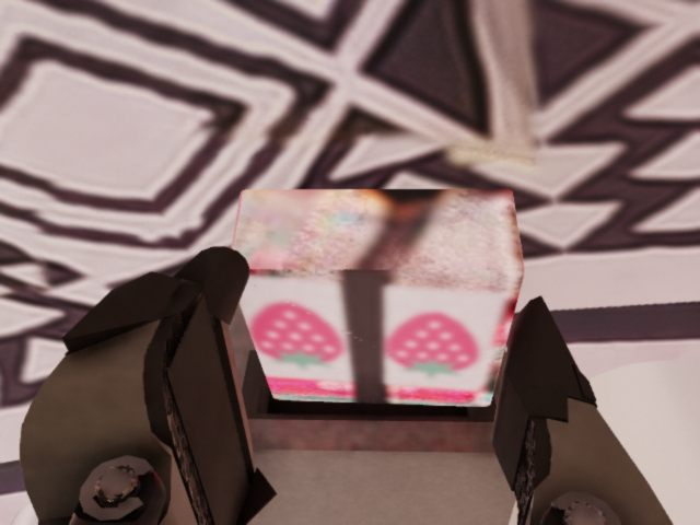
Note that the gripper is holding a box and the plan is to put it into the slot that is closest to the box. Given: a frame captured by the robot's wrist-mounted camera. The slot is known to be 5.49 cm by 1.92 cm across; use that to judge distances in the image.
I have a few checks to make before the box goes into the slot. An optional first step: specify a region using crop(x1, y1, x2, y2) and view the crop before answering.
crop(220, 70, 630, 480)
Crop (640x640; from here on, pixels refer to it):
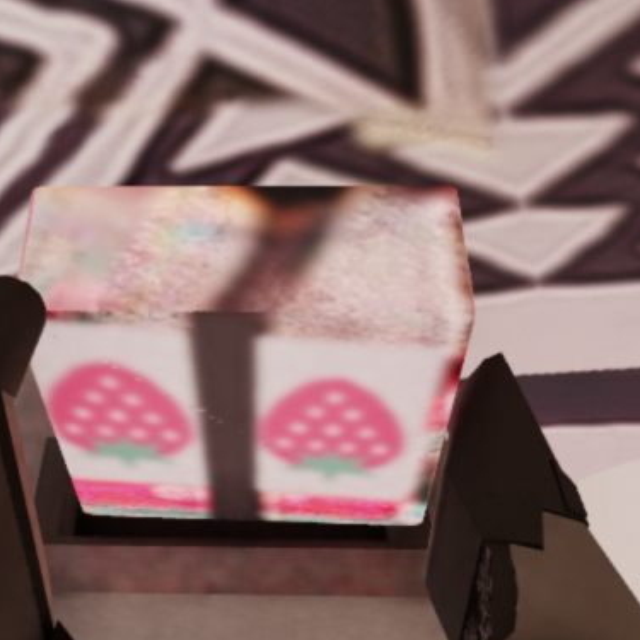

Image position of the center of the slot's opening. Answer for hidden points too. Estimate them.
[229, 490]

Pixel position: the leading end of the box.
[251, 469]

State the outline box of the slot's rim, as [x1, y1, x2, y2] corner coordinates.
[56, 444, 403, 540]

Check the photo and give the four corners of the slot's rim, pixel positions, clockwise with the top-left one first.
[72, 444], [389, 447], [403, 540], [56, 536]

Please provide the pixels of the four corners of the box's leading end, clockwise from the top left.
[93, 414], [411, 424], [421, 527], [82, 516]

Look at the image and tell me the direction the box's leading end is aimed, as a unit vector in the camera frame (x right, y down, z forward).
[-0.01, 0.57, 0.82]

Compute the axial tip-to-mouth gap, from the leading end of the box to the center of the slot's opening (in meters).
0.0056 m

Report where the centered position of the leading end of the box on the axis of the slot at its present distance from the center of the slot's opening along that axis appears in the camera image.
[229, 468]

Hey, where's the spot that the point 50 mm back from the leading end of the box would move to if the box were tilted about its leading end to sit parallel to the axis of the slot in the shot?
[257, 215]

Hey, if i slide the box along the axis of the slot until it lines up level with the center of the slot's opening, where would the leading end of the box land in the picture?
[251, 491]

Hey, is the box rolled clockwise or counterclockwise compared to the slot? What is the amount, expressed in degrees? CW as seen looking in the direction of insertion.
0°

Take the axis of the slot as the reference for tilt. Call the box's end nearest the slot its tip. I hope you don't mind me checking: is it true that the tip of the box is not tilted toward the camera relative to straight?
Yes

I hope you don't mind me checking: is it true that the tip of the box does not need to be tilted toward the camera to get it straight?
No

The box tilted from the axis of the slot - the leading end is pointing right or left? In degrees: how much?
Left, 2°

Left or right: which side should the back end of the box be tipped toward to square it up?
Left

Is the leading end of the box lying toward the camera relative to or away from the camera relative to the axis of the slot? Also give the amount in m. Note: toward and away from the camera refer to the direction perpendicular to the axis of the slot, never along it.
Toward, 0.0002 m

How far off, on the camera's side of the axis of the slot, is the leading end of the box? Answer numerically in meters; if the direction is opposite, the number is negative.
0.0002

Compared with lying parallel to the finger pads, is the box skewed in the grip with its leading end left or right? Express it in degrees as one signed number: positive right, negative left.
-4
